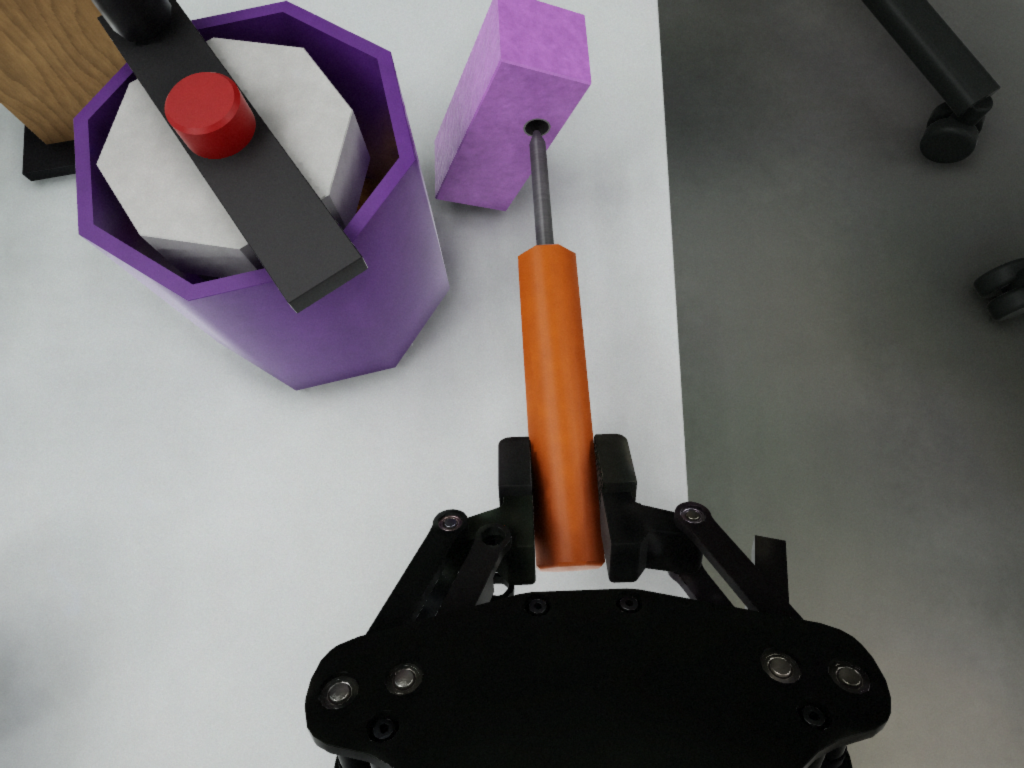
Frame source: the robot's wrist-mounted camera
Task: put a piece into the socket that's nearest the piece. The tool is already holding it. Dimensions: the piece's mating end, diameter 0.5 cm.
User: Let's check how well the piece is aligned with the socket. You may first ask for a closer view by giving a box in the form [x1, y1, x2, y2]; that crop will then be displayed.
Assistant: [500, 70, 640, 210]
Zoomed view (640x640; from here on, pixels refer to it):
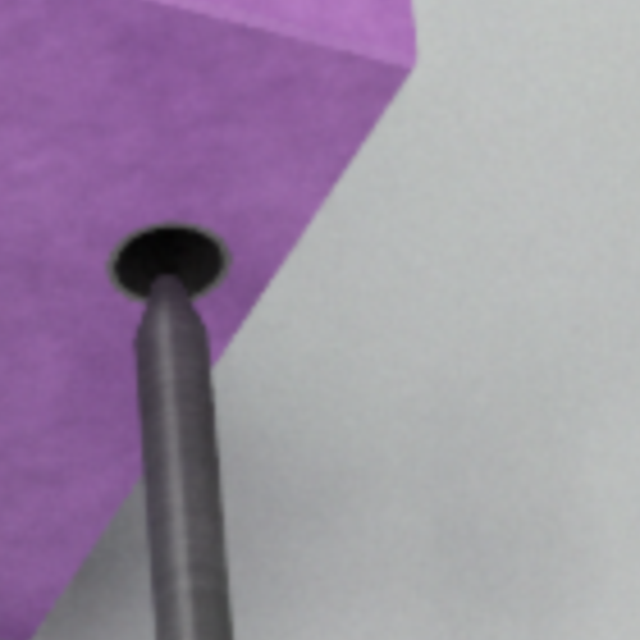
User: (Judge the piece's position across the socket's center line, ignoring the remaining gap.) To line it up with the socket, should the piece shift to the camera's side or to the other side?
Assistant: the other side
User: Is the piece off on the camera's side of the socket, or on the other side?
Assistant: the camera's side
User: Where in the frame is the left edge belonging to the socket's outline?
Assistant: (114, 269)
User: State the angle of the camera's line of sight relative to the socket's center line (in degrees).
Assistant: 51 degrees
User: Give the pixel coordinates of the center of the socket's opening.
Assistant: (169, 264)
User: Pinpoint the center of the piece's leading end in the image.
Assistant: (166, 280)
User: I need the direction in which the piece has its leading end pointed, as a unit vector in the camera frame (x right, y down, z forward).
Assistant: [-0.05, -0.94, 0.35]
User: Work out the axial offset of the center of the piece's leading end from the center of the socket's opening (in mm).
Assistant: 4 mm
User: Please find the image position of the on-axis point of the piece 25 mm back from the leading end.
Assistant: (190, 590)
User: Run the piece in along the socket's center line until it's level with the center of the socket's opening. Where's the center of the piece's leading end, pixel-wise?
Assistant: (163, 235)
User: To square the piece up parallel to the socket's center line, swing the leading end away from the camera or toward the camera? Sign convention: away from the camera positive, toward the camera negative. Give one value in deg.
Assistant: -3
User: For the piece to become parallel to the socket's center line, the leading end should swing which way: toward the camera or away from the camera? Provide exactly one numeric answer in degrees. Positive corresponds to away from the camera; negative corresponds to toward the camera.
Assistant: -3
